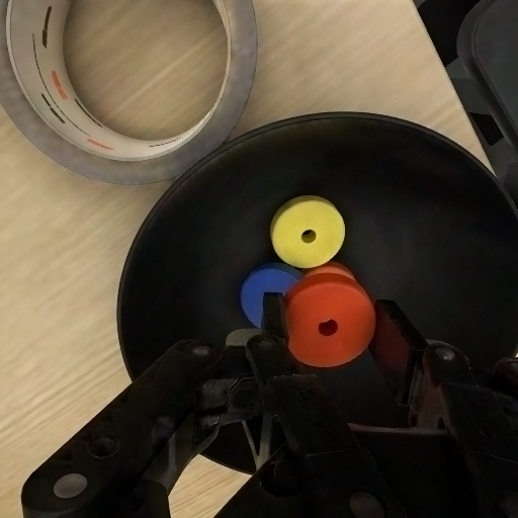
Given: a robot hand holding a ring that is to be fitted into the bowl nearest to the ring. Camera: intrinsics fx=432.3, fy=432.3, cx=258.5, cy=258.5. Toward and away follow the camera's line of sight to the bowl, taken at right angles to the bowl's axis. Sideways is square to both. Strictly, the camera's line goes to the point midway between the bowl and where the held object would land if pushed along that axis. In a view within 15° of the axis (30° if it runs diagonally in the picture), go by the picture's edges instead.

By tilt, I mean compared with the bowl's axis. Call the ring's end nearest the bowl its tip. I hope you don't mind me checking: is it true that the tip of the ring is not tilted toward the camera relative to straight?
Yes
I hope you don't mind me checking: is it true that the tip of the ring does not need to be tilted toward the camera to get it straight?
No
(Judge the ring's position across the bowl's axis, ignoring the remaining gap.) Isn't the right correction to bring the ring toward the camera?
No
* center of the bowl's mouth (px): [330, 330]
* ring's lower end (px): [323, 313]
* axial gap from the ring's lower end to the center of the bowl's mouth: 2.0 mm
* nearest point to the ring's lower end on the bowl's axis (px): [331, 333]
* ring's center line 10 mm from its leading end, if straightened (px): [329, 327]
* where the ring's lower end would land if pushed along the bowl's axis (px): [322, 311]
